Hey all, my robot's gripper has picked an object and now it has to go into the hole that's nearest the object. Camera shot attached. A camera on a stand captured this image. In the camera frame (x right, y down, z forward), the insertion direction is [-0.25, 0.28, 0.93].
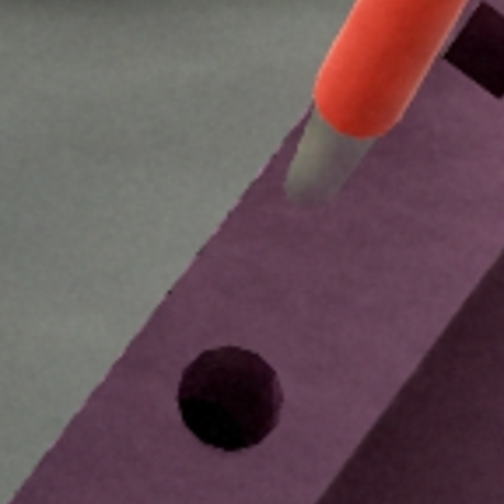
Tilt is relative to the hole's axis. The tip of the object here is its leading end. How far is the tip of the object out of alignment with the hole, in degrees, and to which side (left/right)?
3 degrees, left
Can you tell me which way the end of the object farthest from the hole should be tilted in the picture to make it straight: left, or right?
Left
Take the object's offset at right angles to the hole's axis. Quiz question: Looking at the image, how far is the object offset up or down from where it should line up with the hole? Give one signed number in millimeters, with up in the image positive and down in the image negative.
+10.4 mm
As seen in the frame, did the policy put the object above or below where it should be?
Above
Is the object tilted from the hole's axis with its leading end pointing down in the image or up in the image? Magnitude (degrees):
Down, 9 degrees
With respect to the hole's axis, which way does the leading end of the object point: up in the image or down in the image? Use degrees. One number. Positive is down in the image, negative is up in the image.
9
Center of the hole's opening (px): (230, 398)
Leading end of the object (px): (308, 187)
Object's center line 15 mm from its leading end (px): (361, 91)
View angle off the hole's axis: 16 degrees
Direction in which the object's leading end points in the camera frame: [-0.29, 0.43, 0.86]
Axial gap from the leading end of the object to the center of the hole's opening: 16.7 mm
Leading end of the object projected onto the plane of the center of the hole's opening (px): (265, 251)
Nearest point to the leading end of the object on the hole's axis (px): (272, 339)
